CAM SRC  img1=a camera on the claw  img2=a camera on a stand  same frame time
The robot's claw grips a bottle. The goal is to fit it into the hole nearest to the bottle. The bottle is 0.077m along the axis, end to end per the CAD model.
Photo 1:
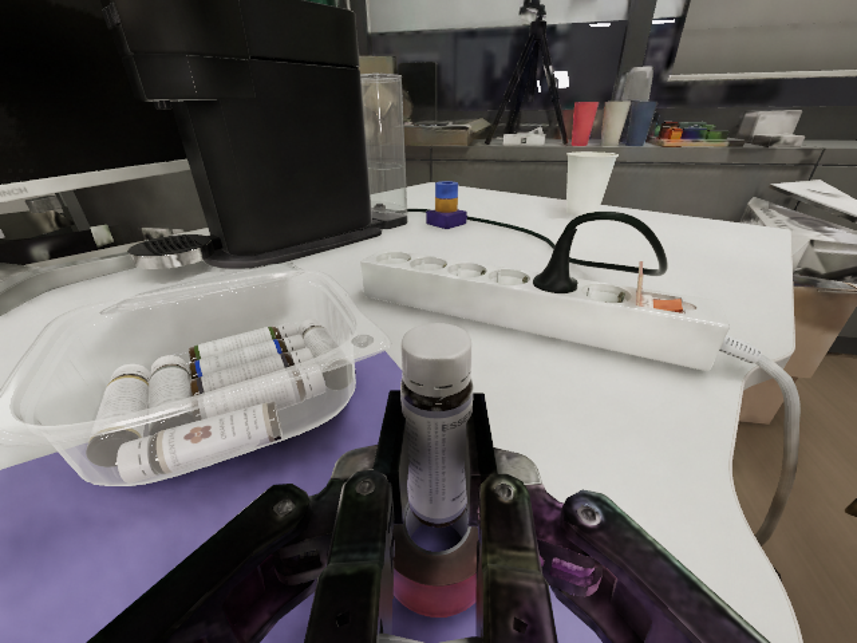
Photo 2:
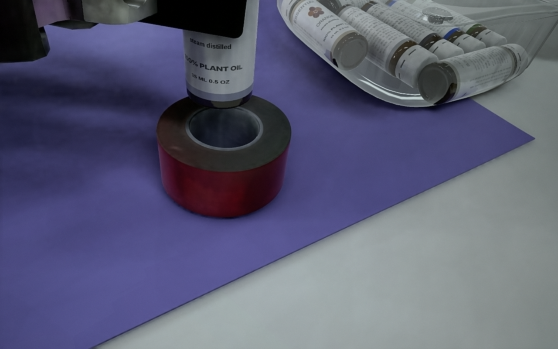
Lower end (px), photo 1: x=437, y=501
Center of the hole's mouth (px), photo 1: x=437, y=518
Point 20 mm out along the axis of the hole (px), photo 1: x=437, y=488
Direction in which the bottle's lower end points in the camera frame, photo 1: [0.02, 0.87, 0.49]
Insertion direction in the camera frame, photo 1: [0.01, 0.87, 0.49]
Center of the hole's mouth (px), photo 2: x=224, y=126
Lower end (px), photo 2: x=219, y=93
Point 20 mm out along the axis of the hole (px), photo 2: x=224, y=79
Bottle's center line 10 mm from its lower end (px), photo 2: x=220, y=67
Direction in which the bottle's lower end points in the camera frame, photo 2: [-0.11, 0.73, 0.67]
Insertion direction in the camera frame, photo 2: [-0.10, 0.73, 0.68]
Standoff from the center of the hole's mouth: 14.5 mm
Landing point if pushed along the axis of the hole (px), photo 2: x=219, y=125
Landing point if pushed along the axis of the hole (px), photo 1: x=437, y=522
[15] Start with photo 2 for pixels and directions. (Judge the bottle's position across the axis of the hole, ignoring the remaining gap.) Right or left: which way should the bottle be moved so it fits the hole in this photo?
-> right
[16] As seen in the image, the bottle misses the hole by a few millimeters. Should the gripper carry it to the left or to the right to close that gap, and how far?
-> To the right, 1.7 mm
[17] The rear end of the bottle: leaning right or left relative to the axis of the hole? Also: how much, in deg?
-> Right, 0.2 deg
